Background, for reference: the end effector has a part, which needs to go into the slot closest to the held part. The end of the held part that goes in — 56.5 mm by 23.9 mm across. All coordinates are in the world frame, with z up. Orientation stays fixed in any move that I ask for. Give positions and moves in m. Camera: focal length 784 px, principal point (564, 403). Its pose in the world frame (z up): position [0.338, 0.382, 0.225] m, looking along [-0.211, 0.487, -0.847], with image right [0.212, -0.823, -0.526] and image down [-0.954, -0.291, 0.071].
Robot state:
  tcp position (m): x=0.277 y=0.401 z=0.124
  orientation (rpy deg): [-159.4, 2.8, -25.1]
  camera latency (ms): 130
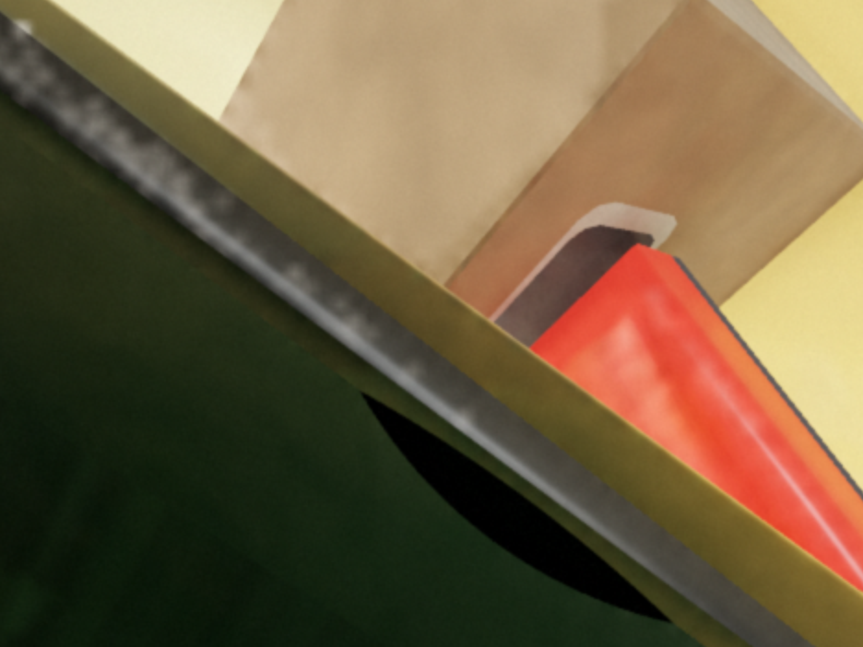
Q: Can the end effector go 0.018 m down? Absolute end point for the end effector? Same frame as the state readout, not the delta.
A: x=0.277 y=0.401 z=0.106
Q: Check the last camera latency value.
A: 130 ms
